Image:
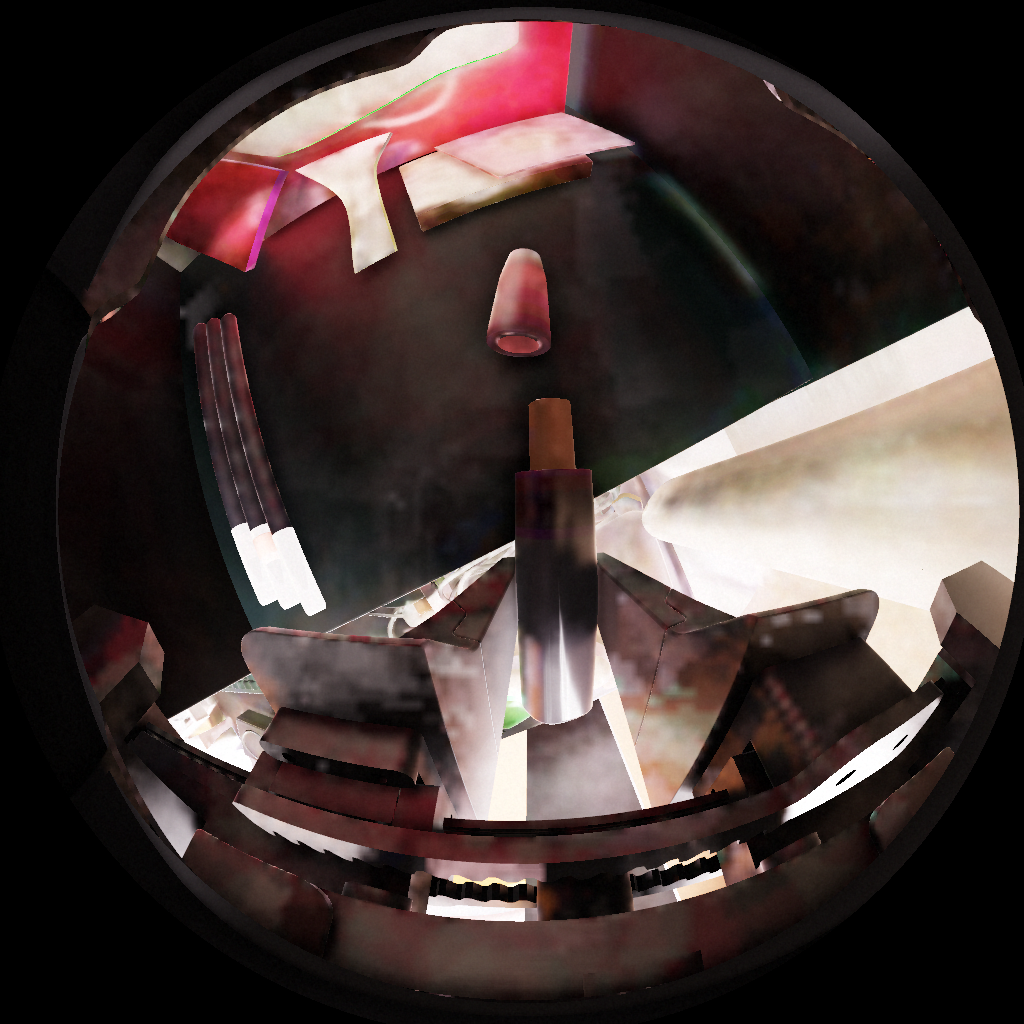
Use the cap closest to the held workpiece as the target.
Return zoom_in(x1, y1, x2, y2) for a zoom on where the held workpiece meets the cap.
zoom_in(360, 250, 670, 560)
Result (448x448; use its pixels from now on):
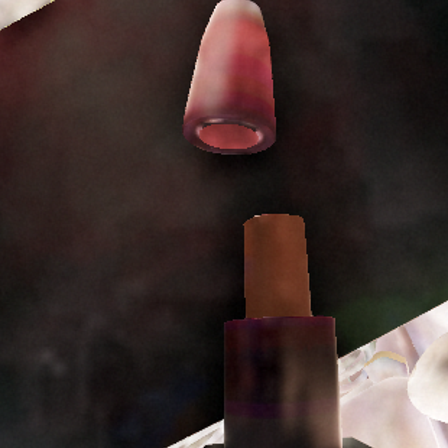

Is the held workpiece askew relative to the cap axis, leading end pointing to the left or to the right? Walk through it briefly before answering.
Leading end at (273, 219)
30 mm back along its center line: (281, 375)
If it were straight, that would be at (263, 375)
The difference has a component of 18.5 px to the right
At about 5.31 px/mm, that's 18.5 / 5.31 = 3.5 mm
Its tail end leans asin(3.5 / 30) = 7° that way, so its leading end points to the left
Answer: left

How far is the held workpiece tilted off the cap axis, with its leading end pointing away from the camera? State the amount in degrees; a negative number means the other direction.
-5

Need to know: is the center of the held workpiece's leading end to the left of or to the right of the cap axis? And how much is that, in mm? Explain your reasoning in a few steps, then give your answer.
Leading end at (273, 219), cap at (228, 136)
Gap along the axis ≈ 18.0 mm
Pushed straight in, it lands at (277, 137)
Its miss has a component of 48.8 px to the right
Scale that way ≈ 4.95 px/mm
Offset = 48.8 / 4.95 = 9.9 mm
Answer: 9.9 mm right

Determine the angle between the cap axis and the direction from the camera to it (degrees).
63

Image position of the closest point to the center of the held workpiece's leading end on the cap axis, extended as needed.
(222, 218)
